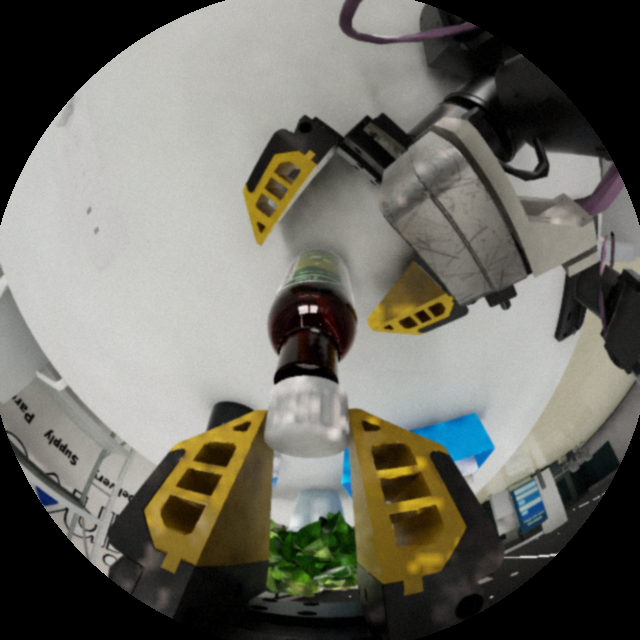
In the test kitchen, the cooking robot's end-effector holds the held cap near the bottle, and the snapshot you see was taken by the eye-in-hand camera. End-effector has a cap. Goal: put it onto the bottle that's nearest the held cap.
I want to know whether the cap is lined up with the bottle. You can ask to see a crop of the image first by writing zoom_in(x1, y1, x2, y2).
zoom_in(250, 330, 380, 460)
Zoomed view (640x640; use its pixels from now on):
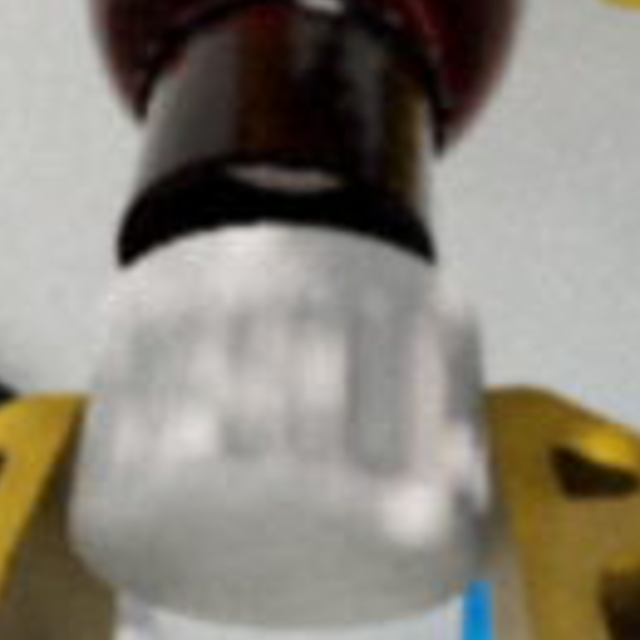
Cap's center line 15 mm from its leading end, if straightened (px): x=277, y=503
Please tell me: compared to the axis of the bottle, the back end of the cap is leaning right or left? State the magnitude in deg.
Right, 1 deg
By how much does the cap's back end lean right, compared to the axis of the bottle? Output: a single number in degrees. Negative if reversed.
1
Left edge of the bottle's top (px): x=114, y=250
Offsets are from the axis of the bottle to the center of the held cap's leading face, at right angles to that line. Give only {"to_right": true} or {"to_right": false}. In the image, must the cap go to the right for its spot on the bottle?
{"to_right": false}
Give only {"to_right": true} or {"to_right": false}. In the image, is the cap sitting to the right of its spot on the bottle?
{"to_right": true}
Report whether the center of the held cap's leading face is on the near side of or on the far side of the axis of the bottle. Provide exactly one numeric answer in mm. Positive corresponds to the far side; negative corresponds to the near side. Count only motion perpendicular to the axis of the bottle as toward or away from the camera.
3
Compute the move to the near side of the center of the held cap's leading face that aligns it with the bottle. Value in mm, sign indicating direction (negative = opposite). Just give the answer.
3
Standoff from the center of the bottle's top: 5 mm
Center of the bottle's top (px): x=275, y=268
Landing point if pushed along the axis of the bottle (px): x=295, y=293
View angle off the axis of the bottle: 49 deg
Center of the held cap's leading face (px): x=291, y=340
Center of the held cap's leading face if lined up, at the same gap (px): x=270, y=314
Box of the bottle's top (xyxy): [117, 150, 437, 363]
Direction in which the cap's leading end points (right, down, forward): [0.02, -0.61, 0.79]
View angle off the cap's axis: 58 deg
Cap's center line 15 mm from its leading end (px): x=280, y=512
